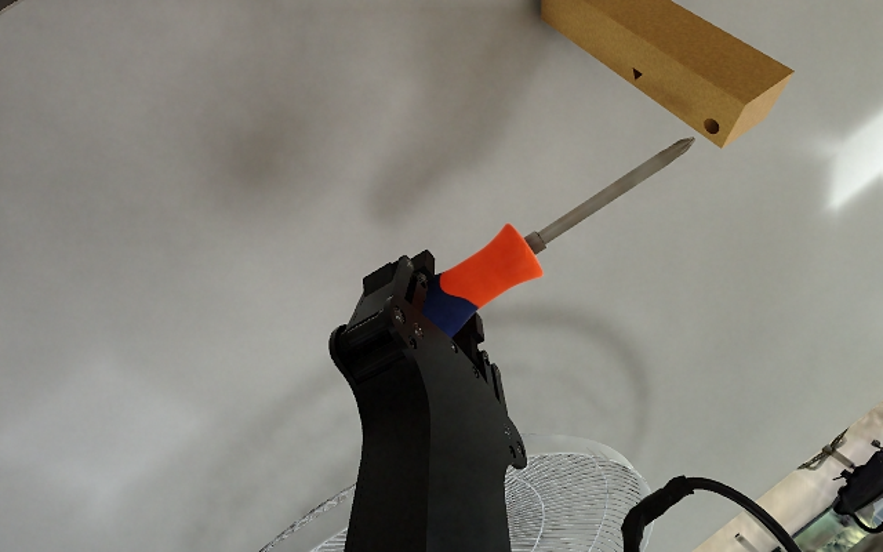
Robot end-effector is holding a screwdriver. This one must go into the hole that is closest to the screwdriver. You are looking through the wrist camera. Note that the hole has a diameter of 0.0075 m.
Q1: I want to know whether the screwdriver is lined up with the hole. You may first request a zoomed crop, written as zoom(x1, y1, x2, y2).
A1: zoom(590, 100, 730, 240)
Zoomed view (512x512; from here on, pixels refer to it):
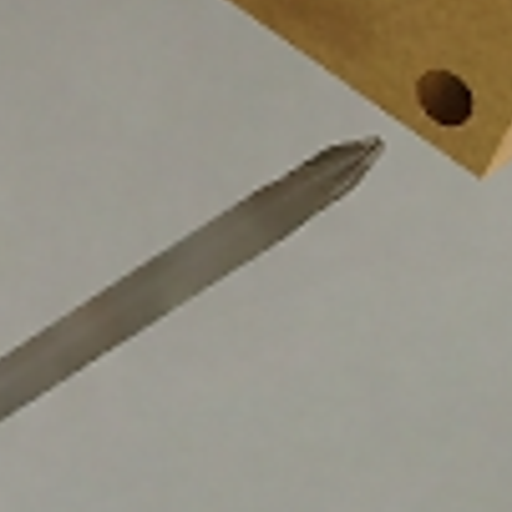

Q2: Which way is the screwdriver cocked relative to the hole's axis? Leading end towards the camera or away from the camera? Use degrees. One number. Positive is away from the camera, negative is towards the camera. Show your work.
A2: Leading end at (380, 142)
30 mm back along its center line: (146, 294)
If it were straight, that would be at (175, 283)
The difference has a component of 39.0 px away from the camera
At about 4.82 px/mm, that's 39.0 / 4.82 = 8.1 mm
Its rear end leans asin(8.1 / 30) = 16° that way, so its leading end points towards the camera
So: -16
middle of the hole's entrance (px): (444, 97)
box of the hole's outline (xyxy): [416, 68, 473, 126]
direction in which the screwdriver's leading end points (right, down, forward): [0.81, -0.55, -0.19]
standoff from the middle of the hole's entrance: 10.0 mm
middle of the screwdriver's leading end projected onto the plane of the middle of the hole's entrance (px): (448, 96)
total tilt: 16°
